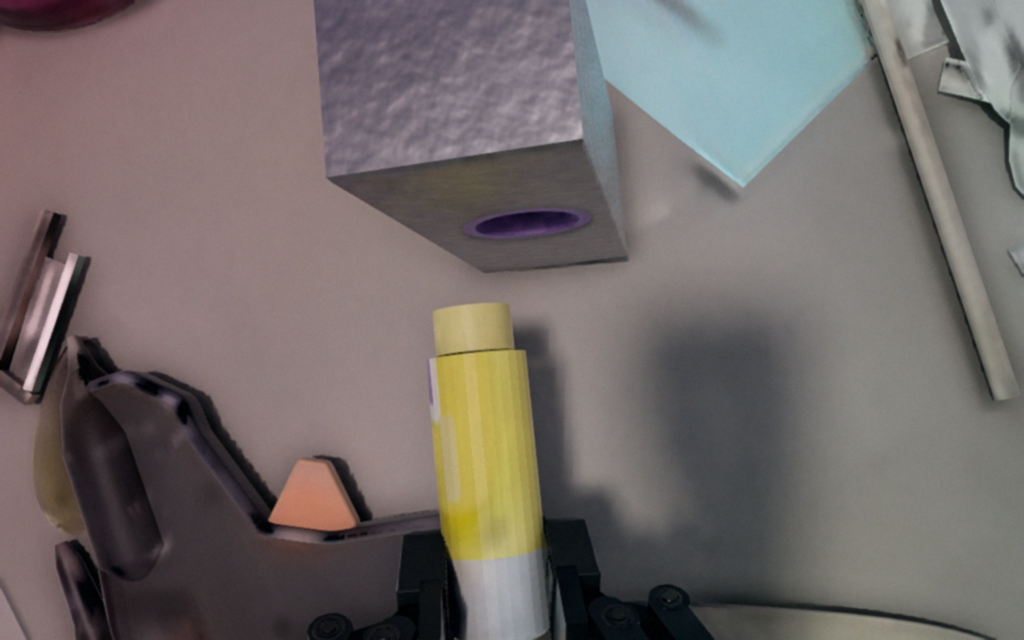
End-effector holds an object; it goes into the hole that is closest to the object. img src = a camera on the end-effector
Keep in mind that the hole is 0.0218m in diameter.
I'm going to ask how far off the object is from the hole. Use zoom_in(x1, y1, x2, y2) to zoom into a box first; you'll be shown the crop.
zoom_in(180, 110, 710, 640)
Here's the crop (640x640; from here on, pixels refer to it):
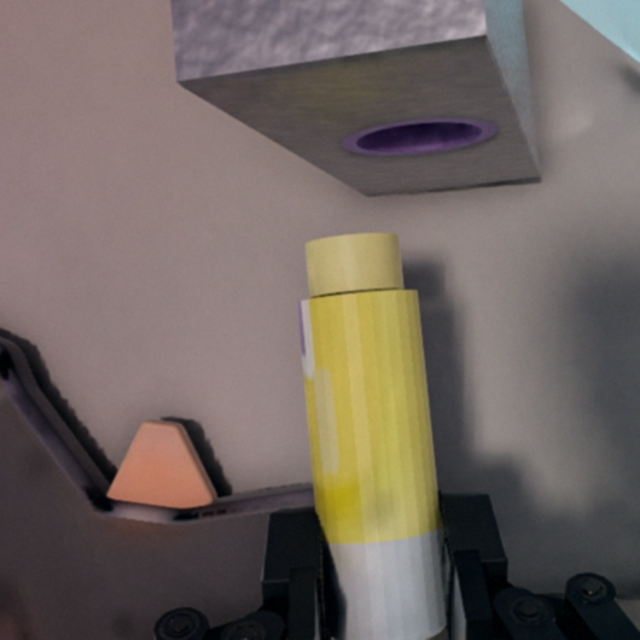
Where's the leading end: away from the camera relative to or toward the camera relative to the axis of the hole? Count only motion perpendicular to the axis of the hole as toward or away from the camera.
away
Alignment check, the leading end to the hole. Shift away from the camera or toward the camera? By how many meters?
toward, 0.003 m
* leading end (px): (351, 240)
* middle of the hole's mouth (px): (419, 138)
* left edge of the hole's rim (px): (356, 143)
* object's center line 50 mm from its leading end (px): (379, 534)
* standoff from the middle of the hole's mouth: 0.016 m
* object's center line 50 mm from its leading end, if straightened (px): (376, 534)
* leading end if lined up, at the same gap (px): (427, 231)
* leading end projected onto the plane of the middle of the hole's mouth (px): (343, 148)
